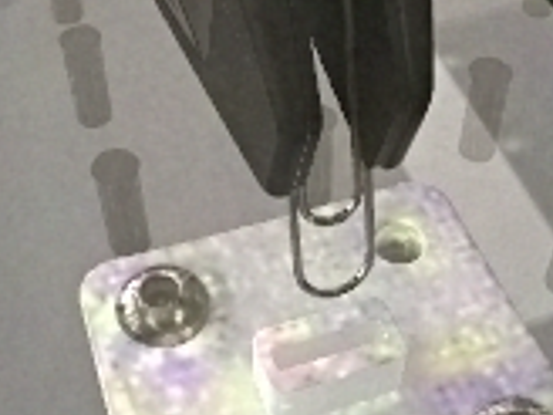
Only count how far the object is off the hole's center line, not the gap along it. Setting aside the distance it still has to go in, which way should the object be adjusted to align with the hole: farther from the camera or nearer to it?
Nearer
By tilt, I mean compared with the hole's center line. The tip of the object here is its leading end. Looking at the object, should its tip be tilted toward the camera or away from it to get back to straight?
away
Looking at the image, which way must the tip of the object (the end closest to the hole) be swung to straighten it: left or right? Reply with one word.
left
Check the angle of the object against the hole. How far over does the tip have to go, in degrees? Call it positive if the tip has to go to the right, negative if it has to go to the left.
-5°
